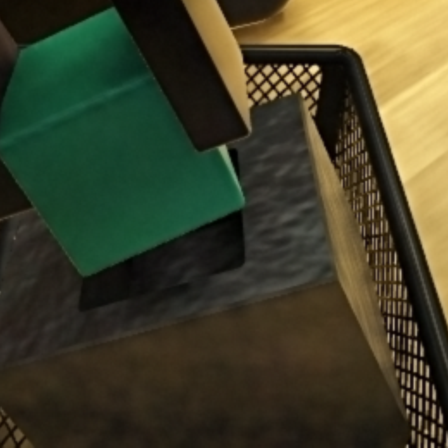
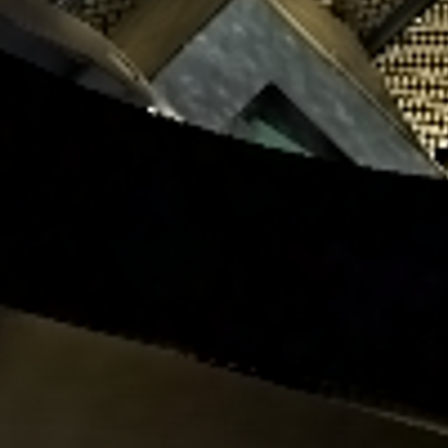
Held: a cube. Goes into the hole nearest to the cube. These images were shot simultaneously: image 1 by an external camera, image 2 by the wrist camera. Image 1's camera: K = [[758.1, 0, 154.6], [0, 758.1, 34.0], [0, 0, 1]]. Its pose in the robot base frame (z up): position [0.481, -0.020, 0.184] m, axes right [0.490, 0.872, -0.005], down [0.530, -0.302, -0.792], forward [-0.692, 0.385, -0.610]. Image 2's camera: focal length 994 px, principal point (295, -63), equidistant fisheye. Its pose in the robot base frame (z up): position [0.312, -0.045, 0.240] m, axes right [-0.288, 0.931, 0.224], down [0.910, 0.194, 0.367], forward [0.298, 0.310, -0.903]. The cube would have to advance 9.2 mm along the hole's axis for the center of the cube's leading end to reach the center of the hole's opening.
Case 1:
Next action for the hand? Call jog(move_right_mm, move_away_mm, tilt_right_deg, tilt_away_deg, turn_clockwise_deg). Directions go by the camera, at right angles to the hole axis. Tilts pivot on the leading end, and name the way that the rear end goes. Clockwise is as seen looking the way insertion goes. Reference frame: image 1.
jog(-1.7, 3.5, 0, 0, 10)
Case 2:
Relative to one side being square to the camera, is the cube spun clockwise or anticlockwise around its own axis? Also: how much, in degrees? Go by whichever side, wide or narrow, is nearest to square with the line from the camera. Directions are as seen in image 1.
Clockwise, 12.5°
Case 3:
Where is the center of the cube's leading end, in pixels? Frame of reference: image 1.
(154, 189)
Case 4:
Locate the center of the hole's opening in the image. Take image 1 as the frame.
(162, 224)
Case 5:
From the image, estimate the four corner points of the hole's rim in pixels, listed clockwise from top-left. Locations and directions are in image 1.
(97, 192), (237, 146), (245, 265), (76, 313)
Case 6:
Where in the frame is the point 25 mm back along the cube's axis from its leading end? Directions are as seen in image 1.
(79, 62)
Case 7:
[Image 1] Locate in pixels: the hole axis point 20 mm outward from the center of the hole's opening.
(107, 132)
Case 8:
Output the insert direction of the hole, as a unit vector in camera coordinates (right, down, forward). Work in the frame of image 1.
[0.42, 0.80, 0.43]
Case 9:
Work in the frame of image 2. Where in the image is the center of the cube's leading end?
(273, 207)
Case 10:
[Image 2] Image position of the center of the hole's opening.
(271, 177)
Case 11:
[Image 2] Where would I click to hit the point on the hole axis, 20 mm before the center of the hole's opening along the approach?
(271, 201)
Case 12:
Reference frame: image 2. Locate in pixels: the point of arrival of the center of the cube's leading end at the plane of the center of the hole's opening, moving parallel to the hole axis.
(272, 196)
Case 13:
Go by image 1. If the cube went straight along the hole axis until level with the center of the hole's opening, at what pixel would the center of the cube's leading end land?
(178, 230)
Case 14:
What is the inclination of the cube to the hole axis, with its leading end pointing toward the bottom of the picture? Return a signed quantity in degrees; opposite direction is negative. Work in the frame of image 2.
-0.2
